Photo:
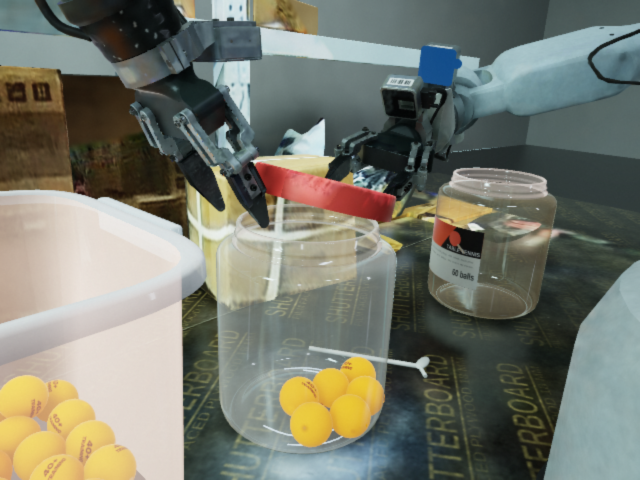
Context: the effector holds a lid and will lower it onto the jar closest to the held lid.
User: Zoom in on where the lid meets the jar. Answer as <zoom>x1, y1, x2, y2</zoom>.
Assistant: <zoom>210, 90, 570, 450</zoom>
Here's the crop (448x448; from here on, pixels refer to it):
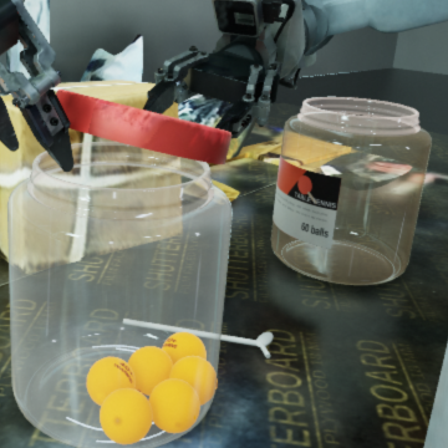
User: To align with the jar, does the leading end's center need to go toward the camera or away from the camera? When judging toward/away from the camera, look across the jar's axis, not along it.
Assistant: Away
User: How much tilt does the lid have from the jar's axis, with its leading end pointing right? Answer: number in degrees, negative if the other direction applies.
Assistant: -12
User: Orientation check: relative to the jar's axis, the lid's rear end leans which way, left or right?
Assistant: Right
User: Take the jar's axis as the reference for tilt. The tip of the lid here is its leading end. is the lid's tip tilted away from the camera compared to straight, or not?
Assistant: no
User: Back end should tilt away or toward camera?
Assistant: toward
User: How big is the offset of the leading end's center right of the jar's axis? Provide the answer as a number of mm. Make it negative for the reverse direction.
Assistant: +11
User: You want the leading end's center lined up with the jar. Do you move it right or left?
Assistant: Left
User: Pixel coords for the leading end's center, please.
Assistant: (137, 141)
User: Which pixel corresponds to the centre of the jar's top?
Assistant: (122, 162)
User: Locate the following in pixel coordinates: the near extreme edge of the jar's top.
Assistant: (119, 190)
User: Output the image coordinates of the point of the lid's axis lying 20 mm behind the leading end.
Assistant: (144, 114)
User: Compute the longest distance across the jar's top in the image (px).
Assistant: 177 px
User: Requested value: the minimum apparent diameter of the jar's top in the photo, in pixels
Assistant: 49 px
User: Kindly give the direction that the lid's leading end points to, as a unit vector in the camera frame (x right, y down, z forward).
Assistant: [-0.24, 0.96, 0.12]
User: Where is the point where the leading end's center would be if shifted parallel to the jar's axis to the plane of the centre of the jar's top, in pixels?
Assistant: (136, 175)
